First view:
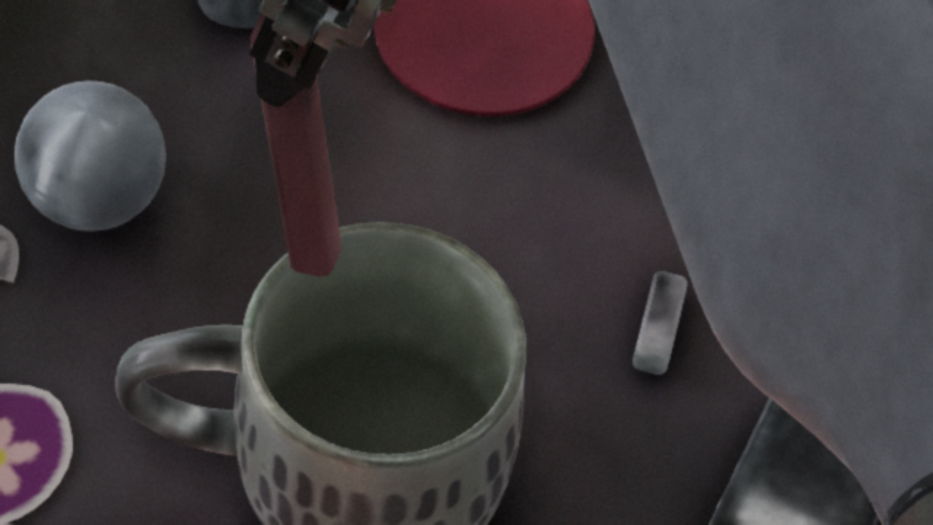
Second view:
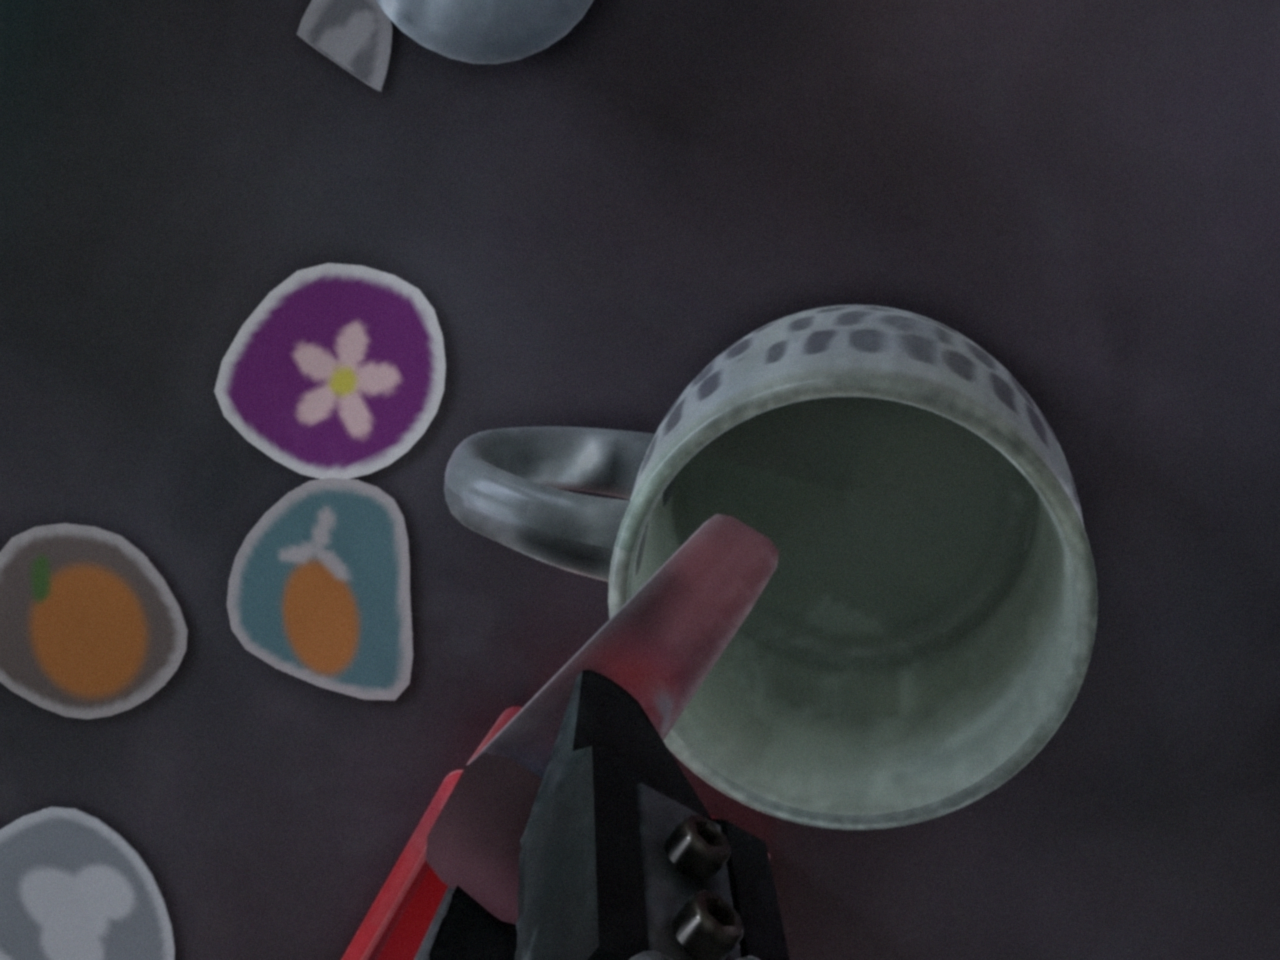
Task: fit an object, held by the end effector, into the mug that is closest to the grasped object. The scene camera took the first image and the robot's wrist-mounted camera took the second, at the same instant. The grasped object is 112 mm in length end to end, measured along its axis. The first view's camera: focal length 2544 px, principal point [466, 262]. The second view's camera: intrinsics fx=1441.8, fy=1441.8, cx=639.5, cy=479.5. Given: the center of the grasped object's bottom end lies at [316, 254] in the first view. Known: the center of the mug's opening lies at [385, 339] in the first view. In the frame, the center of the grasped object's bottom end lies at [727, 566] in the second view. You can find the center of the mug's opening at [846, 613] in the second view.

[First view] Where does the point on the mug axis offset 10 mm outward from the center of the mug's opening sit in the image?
[386, 323]
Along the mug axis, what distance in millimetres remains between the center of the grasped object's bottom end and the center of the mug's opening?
28.5 mm
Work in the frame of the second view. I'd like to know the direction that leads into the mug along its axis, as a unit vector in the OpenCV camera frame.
[0.15, -0.27, 0.95]
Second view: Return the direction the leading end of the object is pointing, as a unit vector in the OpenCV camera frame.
[0.26, -0.19, 0.95]
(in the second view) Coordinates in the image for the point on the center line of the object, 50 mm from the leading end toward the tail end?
[657, 653]
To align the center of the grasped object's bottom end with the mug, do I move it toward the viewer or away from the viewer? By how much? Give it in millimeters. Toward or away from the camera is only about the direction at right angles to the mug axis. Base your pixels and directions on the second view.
away, 16.2 mm
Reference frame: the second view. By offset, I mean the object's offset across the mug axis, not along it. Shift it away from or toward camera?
Away
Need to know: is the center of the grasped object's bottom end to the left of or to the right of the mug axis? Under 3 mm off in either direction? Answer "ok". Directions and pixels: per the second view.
left
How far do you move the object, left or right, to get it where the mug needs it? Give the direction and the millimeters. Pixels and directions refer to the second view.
23.0 mm right
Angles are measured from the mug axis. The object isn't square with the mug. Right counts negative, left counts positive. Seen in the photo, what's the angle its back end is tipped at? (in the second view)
6.9°
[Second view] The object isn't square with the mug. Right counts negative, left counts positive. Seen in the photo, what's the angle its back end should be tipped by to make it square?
-6.9°
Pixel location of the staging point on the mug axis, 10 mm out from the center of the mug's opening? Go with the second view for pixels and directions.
[845, 632]
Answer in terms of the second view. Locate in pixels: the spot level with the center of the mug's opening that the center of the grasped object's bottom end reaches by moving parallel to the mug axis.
[741, 518]
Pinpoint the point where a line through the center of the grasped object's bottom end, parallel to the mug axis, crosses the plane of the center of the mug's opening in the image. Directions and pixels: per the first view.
[313, 300]
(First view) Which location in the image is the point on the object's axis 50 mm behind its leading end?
[300, 160]
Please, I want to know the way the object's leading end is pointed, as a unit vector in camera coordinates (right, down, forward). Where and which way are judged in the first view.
[0.05, 0.58, 0.81]
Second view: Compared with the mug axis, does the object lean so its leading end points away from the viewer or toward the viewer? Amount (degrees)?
away, 3.4°
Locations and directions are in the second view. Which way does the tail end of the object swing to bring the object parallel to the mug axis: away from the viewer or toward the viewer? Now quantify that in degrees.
away, 3.4°
